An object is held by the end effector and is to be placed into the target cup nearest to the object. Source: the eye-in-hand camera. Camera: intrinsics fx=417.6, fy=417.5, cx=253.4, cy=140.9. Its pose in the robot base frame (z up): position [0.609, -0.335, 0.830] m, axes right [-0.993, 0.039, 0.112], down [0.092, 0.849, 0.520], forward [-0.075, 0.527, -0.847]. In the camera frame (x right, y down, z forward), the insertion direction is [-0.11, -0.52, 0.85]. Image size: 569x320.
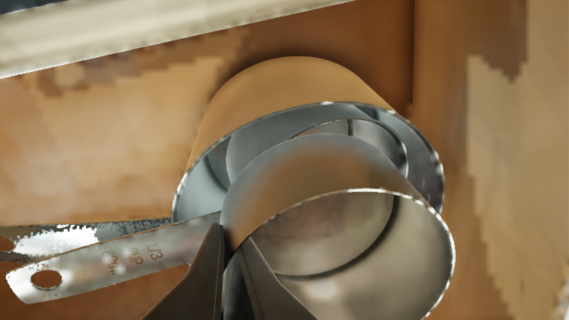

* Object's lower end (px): (311, 211)
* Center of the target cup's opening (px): (310, 217)
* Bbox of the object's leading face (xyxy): [223, 133, 397, 278]
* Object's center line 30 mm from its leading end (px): (341, 289)
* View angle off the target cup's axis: 44°
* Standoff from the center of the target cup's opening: 0.59 cm
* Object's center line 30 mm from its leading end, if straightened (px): (340, 297)
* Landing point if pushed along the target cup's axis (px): (307, 199)

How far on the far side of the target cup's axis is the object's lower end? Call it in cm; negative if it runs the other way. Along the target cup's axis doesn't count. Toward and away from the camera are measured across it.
-0.76

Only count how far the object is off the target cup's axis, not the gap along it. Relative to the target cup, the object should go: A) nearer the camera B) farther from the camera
B

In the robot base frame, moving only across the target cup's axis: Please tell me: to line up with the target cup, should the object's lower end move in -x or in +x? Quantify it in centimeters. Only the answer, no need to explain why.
-x, 0.14 cm

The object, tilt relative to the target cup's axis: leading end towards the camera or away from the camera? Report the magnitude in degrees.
Away, 4°

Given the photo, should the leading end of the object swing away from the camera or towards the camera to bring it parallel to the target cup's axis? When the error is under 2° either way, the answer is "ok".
Towards

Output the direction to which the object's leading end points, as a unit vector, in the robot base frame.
[0.00, 0.08, -1.00]

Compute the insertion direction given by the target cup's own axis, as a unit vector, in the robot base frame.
[0.00, 0.00, -1.00]
